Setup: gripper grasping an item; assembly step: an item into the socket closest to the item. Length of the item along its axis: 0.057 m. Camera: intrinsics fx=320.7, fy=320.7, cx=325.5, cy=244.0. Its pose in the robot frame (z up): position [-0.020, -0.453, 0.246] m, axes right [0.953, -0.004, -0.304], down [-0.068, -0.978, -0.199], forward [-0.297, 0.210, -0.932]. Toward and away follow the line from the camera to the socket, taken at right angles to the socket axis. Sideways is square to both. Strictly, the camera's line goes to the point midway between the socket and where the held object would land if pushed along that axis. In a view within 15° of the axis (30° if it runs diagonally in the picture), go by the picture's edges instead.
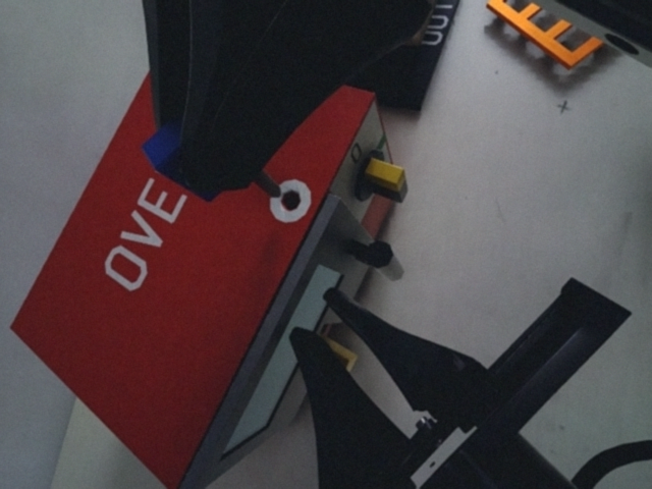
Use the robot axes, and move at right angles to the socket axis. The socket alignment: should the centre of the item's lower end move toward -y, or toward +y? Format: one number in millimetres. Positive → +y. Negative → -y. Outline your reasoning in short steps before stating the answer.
Move toward the bottom of the picture ≈ -1.2 mm, along [-0.65, -0.76, 0.00]
Move away from the viewer ≈ -2.1 mm, along [-0.76, 0.65, 0.00]
y: -1.2 × -0.76 + -2.1 × 0.65 = -0.5 mm
Answer: -0.5
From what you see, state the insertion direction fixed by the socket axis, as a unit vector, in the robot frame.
[0.00, 0.00, -1.00]
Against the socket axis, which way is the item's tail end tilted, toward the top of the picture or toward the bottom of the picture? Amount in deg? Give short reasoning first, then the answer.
Leading end at (278, 195)
10 mm back along its center line: (269, 186)
If it were straight, that would be at (268, 187)
The difference has a component of 1.4 px toward the top of the picture
At about 2.45 px/mm, that's 1.4 / 2.45 = 0.6 mm
Its tail end leans asin(0.6 / 10) = 3° that way, so its leading end points toward the bottom of the picture
Answer: Up, 3 degrees
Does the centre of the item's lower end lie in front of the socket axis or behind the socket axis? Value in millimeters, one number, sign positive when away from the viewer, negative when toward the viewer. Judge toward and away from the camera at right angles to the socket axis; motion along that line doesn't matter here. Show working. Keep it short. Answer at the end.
Leading end at (278, 195), socket at (290, 200)
Gap along the axis ≈ 6.8 mm
Pushed straight in, it lands at (285, 200)
Its miss has a component of 4.0 px away from the viewer
Scale that way ≈ 1.9 px/mm
Offset = 4.0 / 1.9 = 2.1 mm
Answer: +2.1
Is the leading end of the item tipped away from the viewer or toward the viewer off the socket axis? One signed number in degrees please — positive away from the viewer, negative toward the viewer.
0
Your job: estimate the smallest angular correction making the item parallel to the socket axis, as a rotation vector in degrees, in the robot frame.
[2, -2, 0]
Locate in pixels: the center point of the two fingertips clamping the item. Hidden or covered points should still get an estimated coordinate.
(202, 167)
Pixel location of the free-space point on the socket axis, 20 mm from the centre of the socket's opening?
(269, 184)
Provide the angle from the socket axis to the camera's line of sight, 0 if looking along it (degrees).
31 degrees
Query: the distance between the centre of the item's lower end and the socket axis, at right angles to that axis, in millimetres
2.4 mm
